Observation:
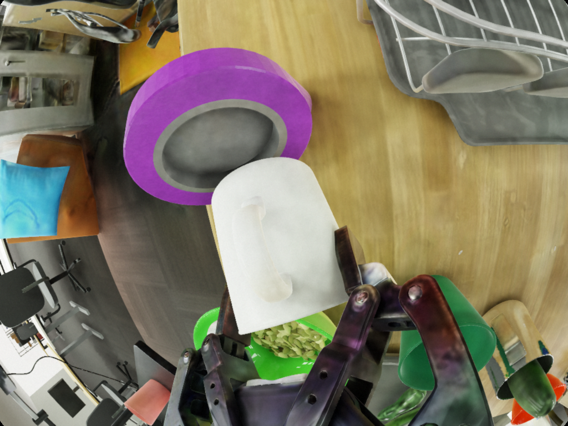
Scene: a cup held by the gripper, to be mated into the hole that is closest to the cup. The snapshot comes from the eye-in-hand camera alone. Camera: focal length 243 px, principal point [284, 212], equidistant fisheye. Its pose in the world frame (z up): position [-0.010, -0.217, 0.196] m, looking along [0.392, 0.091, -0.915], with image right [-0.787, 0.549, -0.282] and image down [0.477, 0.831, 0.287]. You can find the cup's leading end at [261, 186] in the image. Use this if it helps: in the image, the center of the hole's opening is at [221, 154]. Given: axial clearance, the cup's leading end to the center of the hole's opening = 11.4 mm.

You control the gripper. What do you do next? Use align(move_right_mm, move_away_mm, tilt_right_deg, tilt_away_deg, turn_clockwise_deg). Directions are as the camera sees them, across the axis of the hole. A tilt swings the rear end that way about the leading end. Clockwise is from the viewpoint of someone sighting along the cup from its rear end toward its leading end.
align(-17.5, -28.5, 1, 0, 0)
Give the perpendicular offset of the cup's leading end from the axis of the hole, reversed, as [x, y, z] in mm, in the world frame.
[-0.4, -17.5, 28.5]
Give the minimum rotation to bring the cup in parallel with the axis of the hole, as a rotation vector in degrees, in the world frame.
[-1, 0, 1]
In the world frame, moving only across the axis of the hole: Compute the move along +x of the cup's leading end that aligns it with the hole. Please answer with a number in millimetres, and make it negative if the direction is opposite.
-0.4
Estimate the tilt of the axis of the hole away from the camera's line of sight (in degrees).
49 degrees
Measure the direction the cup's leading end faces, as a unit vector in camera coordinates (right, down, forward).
[-0.30, -0.86, 0.40]
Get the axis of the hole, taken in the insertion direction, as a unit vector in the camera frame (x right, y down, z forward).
[-0.32, -0.86, 0.40]
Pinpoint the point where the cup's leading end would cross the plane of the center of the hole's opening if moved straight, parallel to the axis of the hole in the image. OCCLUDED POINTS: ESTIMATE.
[256, 172]
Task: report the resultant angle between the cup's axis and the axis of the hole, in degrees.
1 degree
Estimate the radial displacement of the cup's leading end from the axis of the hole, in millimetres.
33.5 mm
